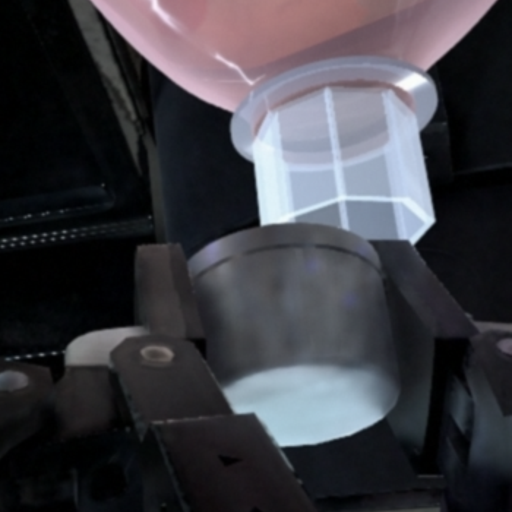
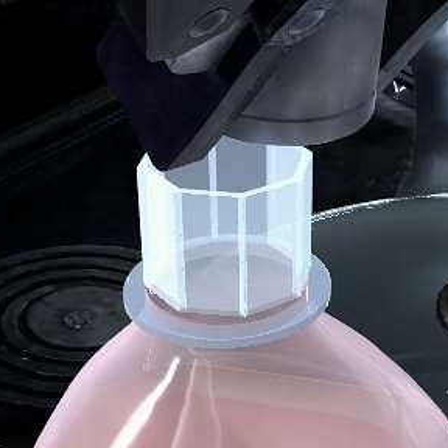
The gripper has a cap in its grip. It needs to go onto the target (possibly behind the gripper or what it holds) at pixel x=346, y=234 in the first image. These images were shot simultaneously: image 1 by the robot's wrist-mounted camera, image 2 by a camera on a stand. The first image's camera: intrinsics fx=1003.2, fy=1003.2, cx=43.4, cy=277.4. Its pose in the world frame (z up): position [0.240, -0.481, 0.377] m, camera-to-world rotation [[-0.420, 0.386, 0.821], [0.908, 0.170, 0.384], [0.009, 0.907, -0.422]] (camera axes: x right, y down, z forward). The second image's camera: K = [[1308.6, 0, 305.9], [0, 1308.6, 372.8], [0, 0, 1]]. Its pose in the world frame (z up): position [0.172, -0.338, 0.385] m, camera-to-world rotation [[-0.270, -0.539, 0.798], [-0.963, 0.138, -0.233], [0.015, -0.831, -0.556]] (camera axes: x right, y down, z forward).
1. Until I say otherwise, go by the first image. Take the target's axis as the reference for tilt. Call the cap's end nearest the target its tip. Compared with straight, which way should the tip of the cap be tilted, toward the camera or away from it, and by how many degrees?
Toward the camera, 8°

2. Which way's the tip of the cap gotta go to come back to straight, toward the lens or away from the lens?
Toward

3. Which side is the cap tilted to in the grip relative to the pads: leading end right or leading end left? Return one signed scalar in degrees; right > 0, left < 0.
0

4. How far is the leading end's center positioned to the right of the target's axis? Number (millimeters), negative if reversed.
-11.7

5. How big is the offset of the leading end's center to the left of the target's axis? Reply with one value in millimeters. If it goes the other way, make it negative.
11.7

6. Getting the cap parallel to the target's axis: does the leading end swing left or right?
Right

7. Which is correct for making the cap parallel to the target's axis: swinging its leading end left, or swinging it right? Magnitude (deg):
Right, 2°
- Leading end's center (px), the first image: [275, 276]
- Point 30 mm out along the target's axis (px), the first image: [373, 414]
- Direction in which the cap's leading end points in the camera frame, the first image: [0.00, -0.84, 0.55]
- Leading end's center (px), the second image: [272, 96]
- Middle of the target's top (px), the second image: [225, 158]
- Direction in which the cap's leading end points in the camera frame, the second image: [-0.12, 0.76, 0.64]
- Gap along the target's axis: 6.0 mm
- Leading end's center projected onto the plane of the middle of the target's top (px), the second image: [272, 133]
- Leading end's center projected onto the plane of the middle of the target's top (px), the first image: [271, 243]

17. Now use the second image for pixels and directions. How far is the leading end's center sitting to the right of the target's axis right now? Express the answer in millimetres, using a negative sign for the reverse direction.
7.2

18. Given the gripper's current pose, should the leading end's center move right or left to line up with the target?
Left
